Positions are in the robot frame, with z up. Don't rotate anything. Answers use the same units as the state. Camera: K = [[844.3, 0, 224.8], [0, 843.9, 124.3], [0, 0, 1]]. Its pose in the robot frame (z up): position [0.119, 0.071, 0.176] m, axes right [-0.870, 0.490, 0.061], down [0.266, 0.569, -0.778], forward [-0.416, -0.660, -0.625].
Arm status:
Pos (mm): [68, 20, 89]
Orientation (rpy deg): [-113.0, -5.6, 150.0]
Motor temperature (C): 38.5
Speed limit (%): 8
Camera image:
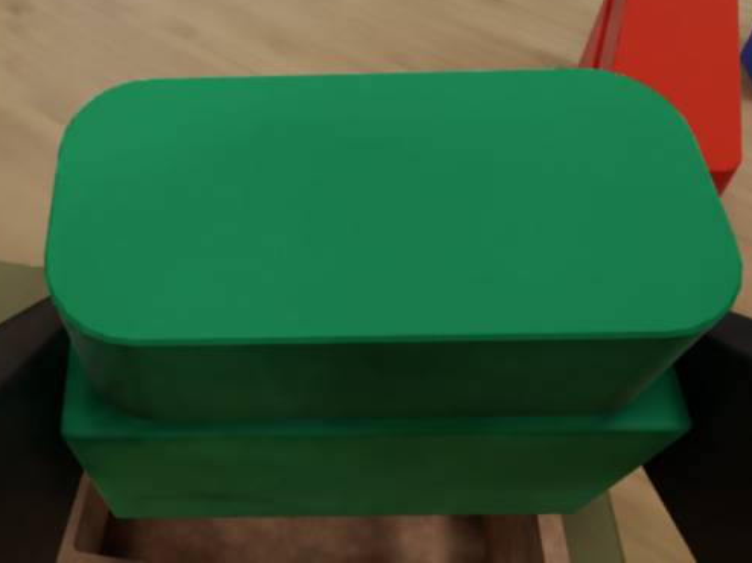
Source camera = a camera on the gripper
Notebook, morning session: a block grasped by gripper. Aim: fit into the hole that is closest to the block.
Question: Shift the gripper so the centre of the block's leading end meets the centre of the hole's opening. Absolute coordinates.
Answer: [70, 21, 73]
